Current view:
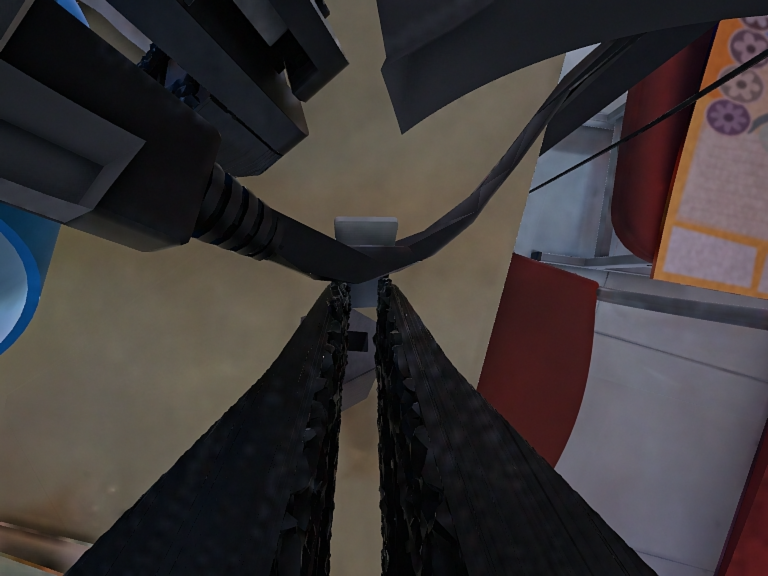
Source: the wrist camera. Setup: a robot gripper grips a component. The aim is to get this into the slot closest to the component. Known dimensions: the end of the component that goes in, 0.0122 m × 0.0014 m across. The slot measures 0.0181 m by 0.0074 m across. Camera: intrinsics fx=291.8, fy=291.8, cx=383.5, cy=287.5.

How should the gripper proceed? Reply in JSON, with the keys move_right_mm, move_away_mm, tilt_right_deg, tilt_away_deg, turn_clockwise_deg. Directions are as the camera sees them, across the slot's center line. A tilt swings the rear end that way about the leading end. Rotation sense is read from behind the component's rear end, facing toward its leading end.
{"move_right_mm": -4.1, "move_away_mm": -0.8, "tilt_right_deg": 6, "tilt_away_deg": 6, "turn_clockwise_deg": 5}
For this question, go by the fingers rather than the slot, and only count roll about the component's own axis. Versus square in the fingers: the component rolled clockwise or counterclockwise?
counterclockwise
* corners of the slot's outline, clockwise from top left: (312, 327), (368, 332), (368, 352), (309, 348)
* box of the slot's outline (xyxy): [309, 327, 368, 352]
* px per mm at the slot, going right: 3.1
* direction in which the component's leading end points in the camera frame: [-0.10, 0.58, 0.81]
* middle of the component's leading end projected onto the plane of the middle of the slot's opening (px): (353, 340)
